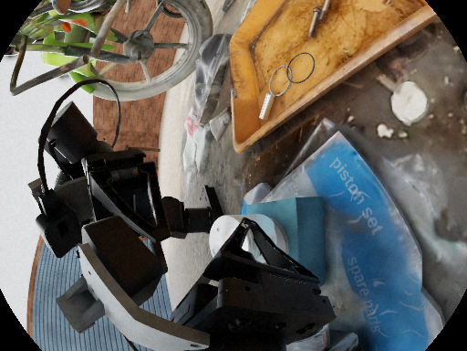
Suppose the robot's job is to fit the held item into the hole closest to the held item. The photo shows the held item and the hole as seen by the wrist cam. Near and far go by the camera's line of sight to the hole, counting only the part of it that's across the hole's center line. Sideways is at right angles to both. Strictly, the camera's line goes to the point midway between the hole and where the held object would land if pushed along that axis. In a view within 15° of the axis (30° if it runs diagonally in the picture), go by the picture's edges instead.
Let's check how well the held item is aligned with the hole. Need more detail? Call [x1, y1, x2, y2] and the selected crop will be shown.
[190, 180, 330, 320]
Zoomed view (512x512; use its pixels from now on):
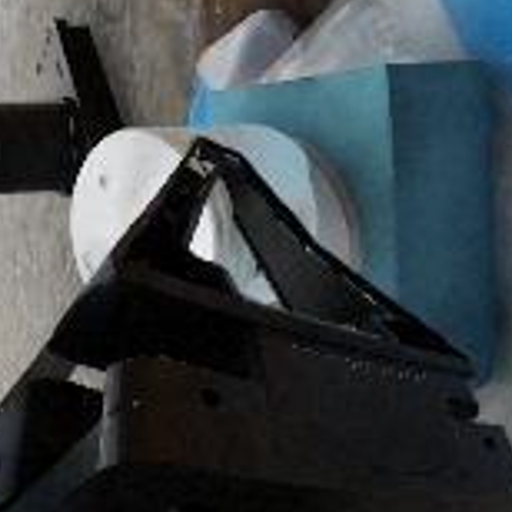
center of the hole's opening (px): (285, 242)
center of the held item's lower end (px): (250, 214)
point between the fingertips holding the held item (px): (163, 224)
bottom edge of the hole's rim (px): (300, 332)
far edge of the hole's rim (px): (236, 249)
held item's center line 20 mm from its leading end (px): (204, 223)
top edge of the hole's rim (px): (270, 151)
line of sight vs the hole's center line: 54°
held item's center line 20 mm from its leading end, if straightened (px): (191, 223)
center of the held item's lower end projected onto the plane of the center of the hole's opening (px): (277, 210)
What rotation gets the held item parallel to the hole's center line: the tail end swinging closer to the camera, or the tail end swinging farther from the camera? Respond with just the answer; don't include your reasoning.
farther
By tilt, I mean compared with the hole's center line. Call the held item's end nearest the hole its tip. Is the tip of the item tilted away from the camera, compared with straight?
Yes
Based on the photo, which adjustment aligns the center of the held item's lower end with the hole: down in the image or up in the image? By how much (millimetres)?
down, 10.2 mm
